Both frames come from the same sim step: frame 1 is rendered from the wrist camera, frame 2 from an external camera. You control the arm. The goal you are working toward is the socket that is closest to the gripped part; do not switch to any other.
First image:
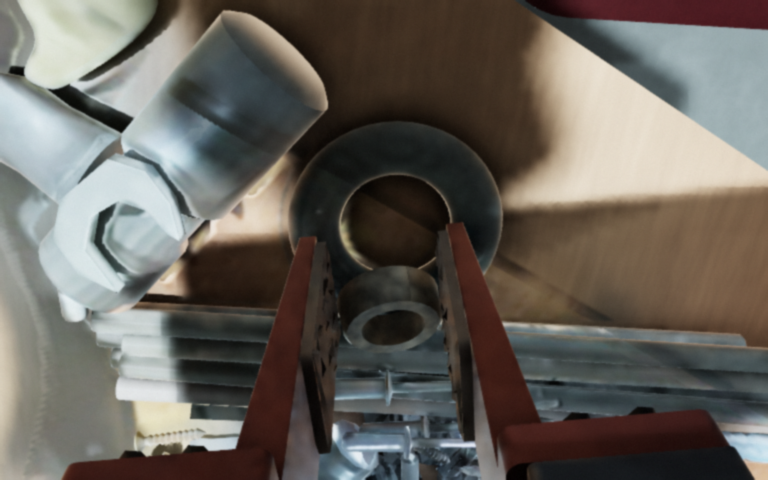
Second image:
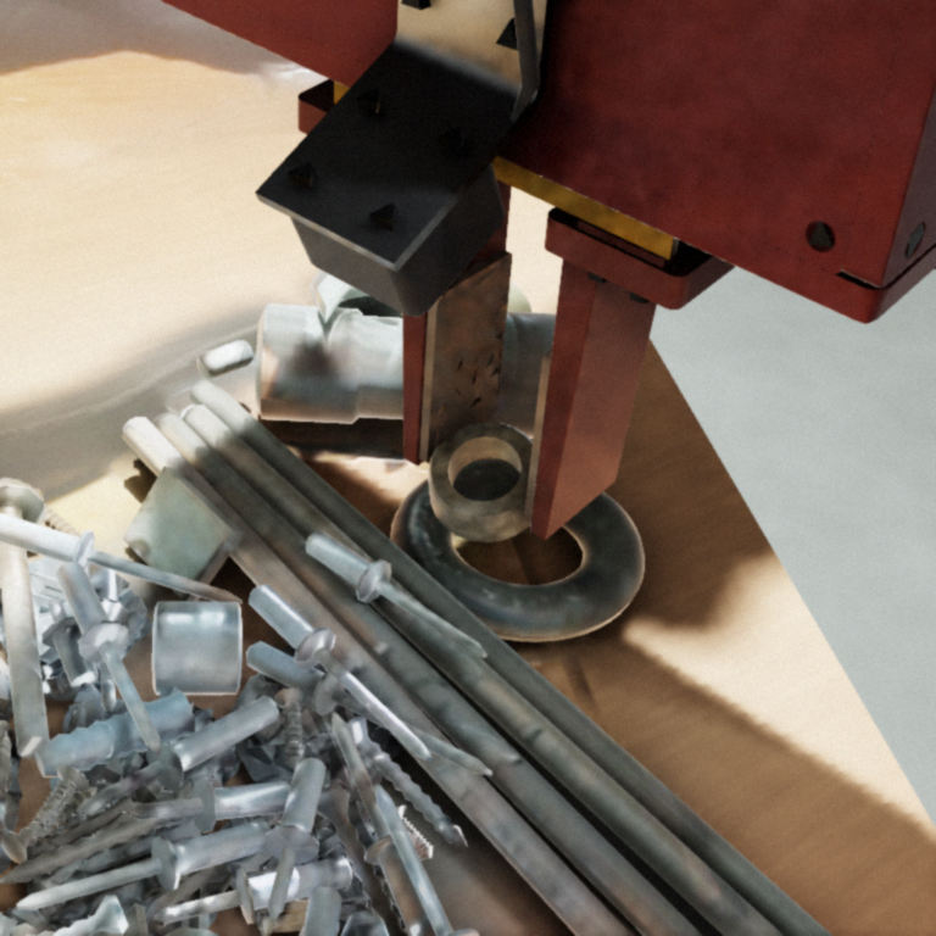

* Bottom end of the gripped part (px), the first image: (387, 297)
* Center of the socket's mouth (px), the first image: (396, 234)
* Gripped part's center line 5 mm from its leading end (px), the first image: (391, 315)
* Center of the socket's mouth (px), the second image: (521, 528)
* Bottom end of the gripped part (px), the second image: (488, 489)
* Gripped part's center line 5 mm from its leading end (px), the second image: (486, 477)
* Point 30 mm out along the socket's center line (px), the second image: (542, 409)
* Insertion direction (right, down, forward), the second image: [-0.12, 0.78, 0.62]
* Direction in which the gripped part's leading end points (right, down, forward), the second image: [0.10, 0.48, 0.87]
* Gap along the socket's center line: 13 mm
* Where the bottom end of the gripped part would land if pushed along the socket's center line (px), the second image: (479, 541)
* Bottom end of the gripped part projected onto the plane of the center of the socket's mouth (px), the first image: (385, 269)

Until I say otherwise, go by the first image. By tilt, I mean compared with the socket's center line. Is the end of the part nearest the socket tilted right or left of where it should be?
left

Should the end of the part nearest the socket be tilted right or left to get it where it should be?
right

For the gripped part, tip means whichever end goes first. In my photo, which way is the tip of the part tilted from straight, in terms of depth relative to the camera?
Toward the camera

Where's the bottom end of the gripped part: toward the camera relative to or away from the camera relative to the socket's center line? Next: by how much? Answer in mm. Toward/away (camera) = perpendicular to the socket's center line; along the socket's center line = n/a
Away, 9 mm

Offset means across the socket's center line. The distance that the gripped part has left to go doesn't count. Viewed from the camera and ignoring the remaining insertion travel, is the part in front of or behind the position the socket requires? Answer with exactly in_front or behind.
behind
